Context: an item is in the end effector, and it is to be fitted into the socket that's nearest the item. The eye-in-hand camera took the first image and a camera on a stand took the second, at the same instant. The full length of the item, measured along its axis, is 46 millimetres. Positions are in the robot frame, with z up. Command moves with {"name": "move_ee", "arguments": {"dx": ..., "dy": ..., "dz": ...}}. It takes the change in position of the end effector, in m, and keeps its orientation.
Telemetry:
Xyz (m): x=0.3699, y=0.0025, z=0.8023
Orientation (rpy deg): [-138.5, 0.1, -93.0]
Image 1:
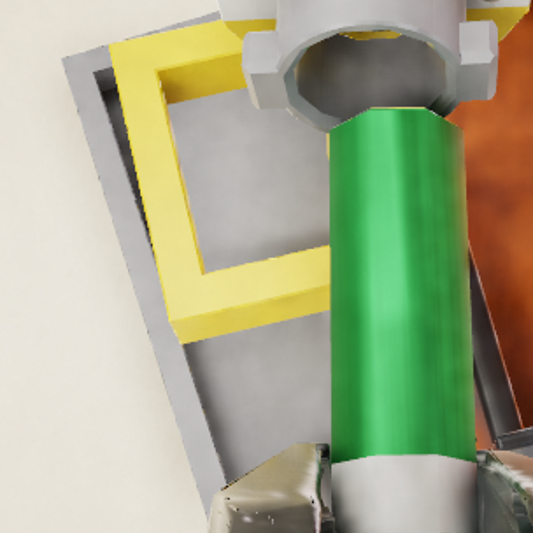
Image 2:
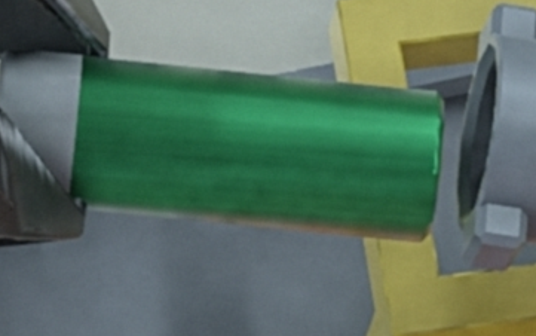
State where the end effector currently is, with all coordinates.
x=0.3699, y=0.0025, z=0.8023
